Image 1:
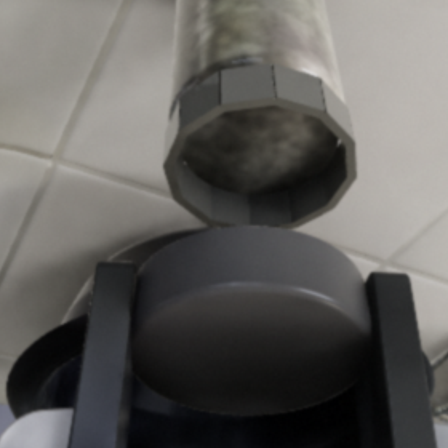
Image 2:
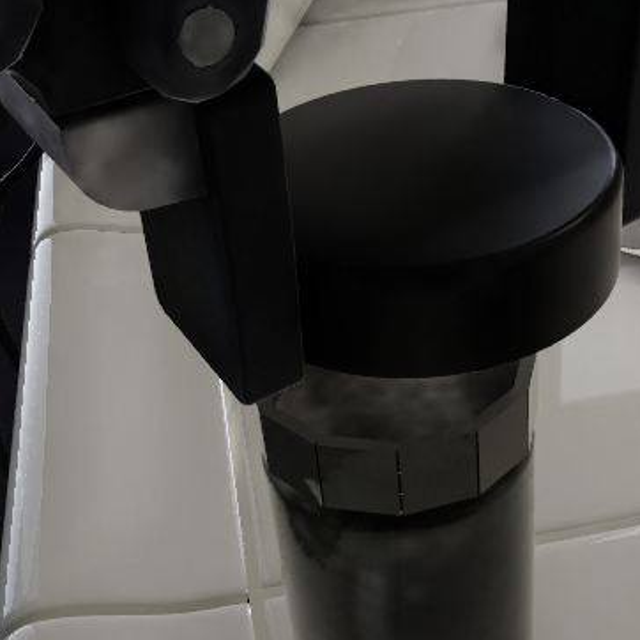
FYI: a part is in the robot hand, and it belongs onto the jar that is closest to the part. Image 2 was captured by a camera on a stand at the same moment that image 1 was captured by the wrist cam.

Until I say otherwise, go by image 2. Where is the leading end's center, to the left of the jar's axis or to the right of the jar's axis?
right
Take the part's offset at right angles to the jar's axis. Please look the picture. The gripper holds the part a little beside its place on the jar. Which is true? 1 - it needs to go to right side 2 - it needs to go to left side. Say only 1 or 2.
2
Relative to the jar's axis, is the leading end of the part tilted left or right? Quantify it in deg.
1 degree right
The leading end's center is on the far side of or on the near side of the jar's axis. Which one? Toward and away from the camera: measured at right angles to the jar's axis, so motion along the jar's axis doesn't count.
near side
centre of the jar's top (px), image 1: [260, 172]
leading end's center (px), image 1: [248, 299]
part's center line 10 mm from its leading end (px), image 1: [249, 345]
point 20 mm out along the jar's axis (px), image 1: [266, 252]
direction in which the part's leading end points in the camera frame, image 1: [0.00, -0.71, 0.71]
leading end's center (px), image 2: [422, 260]
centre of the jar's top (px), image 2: [390, 353]
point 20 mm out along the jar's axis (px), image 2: [380, 226]
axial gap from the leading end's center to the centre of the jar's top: 0.0222 m
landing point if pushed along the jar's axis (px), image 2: [431, 407]
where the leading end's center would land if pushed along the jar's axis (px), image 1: [244, 212]
